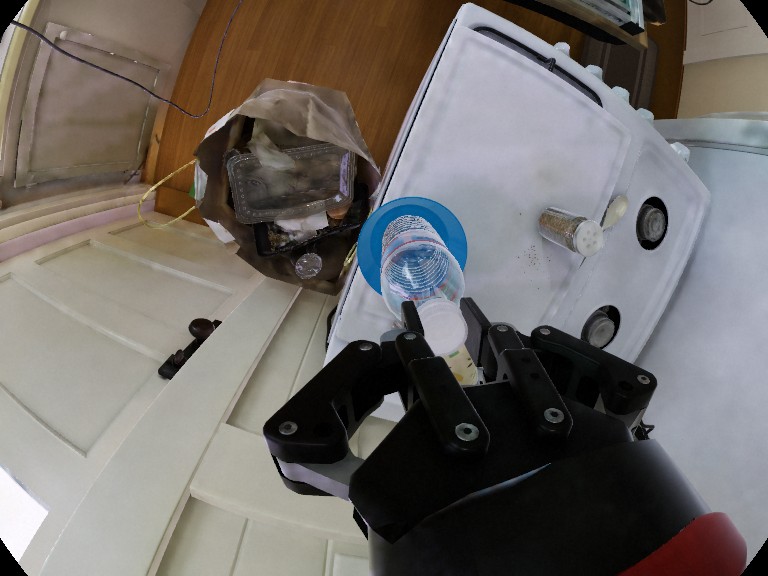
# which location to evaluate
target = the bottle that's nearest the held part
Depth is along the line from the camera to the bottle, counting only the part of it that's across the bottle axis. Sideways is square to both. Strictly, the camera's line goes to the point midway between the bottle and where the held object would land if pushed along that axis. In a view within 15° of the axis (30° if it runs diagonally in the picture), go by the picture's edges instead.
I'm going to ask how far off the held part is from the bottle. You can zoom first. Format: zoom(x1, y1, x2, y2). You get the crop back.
zoom(380, 250, 500, 370)
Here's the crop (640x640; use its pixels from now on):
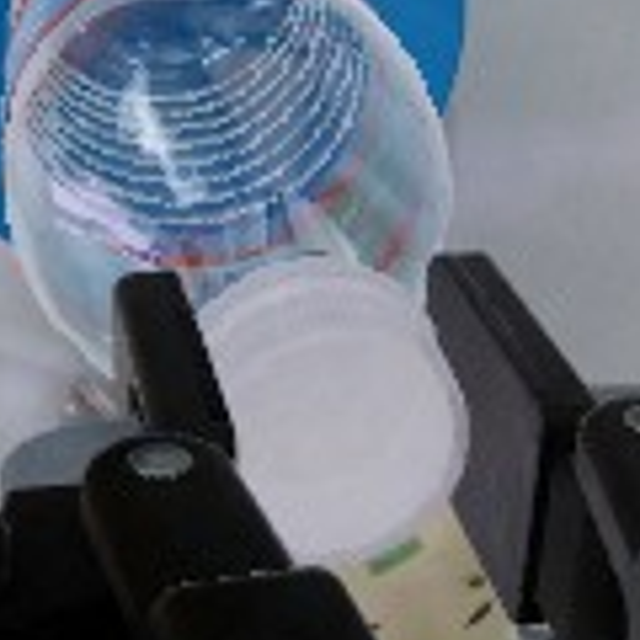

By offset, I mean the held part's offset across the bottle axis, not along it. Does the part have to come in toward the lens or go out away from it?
out

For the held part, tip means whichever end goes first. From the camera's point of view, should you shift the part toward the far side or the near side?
The far side
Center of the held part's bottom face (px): (306,385)
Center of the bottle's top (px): (278,343)
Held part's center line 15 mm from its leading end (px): (336,457)
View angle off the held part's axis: 29°
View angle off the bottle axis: 28°
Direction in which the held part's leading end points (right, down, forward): [-0.04, -0.36, 0.93]
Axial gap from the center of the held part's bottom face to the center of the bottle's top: 21 mm
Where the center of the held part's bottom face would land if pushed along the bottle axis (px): (276,301)
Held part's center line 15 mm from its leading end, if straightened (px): (331,459)
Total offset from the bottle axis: 5 mm
